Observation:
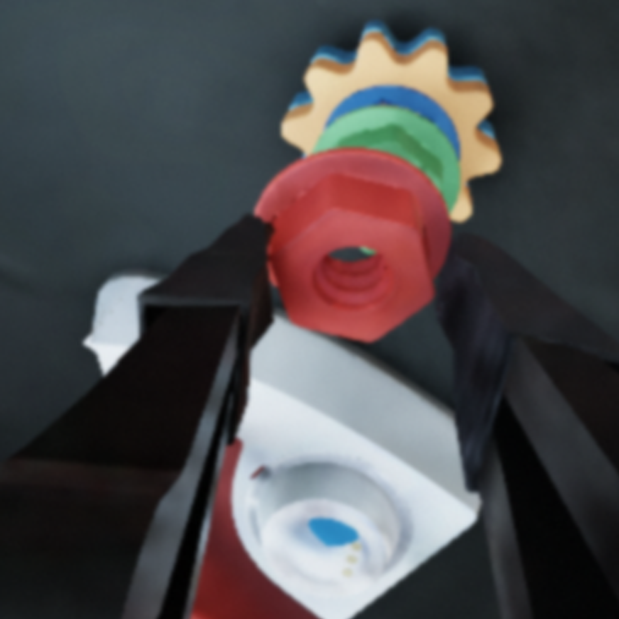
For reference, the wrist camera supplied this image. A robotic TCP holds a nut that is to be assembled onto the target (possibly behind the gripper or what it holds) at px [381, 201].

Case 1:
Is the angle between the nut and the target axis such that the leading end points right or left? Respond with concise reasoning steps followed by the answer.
Leading end at [351, 230]
10 mm back along its center line: [352, 269]
If it were straight, that would be at [345, 261]
The difference has a component of 8.1 px right
At about 6.2 px/mm, that's 8.1 / 6.2 = 1.3 mm
Its tail end leans asin(1.3 / 10) = 7° that way, so its leading end points left
So: left

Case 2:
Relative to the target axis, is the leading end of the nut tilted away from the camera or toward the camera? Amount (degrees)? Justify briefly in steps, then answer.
Leading end at [351, 230]
10 mm back along its center line: [352, 269]
If it were straight, that would be at [345, 261]
The difference has a component of 6.4 px away from the camera
At about 5.42 px/mm, that's 6.4 / 5.42 = 1.2 mm
Its tail end leans asin(1.2 / 10) = 7° that way, so its leading end points toward the camera
So: toward, 7°

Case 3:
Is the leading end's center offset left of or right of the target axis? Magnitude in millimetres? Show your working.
Leading end at [351, 230], target at [381, 201]
Gap along the axis ≈ 26.3 mm
Pushed straight on, it lands at [362, 167]
Its miss has a component of 23.6 px left
Scale that way ≈ 4.77 px/mm
Offset = 23.6 / 4.77 = 4.9 mm
So: left, 4.9 mm

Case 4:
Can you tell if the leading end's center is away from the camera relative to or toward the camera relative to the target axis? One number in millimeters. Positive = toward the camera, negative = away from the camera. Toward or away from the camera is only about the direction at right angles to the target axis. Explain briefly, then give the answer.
Leading end at [351, 230], target at [381, 201]
Gap along the axis ≈ 26.3 mm
Pushed straight on, it lands at [362, 167]
Its miss has a component of 30.2 px toward the camera
Scale that way ≈ 4.32 px/mm
Offset = 30.2 / 4.32 = 7.0 mm
So: 7.0
